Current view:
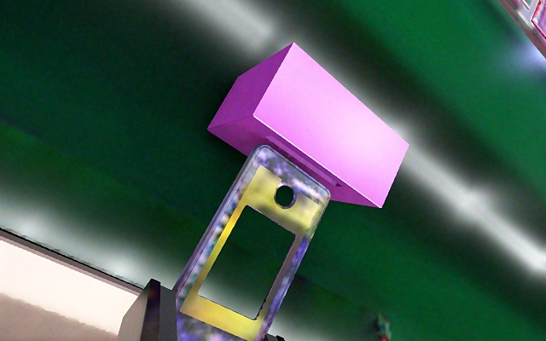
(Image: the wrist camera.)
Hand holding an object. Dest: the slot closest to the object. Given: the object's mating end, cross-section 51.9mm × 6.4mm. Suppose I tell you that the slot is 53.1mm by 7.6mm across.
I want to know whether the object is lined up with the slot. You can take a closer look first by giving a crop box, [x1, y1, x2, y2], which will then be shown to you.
[170, 11, 500, 341]
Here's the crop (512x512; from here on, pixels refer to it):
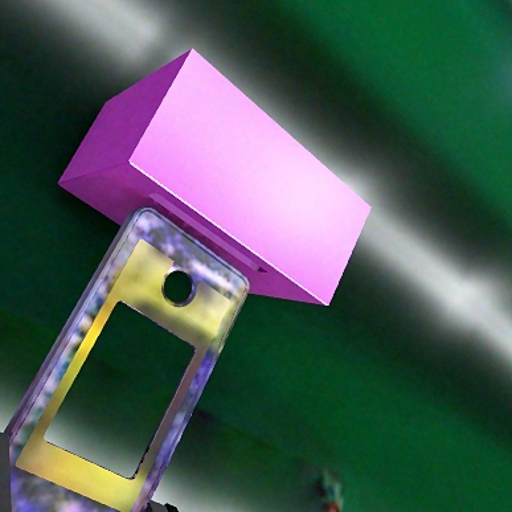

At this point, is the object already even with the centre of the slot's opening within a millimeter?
no
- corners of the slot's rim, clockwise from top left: [146, 194], [157, 193], [268, 272], [256, 271]

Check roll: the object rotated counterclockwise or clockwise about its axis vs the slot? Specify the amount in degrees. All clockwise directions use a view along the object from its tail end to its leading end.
0 degrees
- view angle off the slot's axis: 74 degrees
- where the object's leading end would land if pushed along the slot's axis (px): [204, 229]
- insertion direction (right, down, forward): [0.46, -0.86, 0.22]

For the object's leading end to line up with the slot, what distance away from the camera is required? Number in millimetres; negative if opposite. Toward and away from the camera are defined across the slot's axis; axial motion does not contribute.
3.4

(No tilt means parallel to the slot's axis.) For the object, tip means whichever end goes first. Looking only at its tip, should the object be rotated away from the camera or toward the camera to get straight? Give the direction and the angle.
Toward the camera, 4°

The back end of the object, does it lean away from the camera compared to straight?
No
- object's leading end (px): [197, 243]
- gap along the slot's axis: 5.6 mm
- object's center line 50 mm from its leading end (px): [128, 377]
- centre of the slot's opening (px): [210, 235]
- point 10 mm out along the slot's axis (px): [197, 260]
